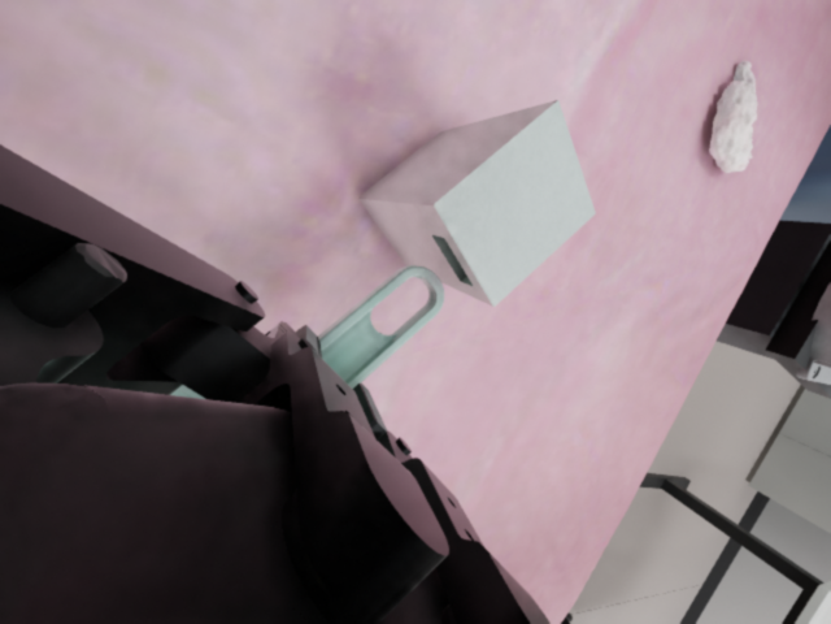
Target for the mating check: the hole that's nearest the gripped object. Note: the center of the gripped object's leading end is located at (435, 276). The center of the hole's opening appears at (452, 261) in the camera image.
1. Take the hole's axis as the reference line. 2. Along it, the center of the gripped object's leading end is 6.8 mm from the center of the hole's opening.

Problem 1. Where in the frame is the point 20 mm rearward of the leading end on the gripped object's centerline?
(394, 312)
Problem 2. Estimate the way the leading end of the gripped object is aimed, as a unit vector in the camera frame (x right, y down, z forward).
[0.75, -0.65, 0.12]
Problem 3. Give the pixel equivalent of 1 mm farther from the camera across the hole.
0.9
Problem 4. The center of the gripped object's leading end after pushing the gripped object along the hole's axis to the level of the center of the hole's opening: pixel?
(448, 265)
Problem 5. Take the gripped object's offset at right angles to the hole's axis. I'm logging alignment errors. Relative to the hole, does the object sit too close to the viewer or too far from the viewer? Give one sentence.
It sits too far from the viewer.
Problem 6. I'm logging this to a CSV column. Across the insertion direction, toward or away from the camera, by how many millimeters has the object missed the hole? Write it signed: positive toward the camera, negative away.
-7
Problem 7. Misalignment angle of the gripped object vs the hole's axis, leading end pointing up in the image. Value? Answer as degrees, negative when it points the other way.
-0.4
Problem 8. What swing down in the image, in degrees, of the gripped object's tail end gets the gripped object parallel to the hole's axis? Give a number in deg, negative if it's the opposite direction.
+0.4
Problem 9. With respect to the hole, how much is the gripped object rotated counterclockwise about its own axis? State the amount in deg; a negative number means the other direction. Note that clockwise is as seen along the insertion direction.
+12.2
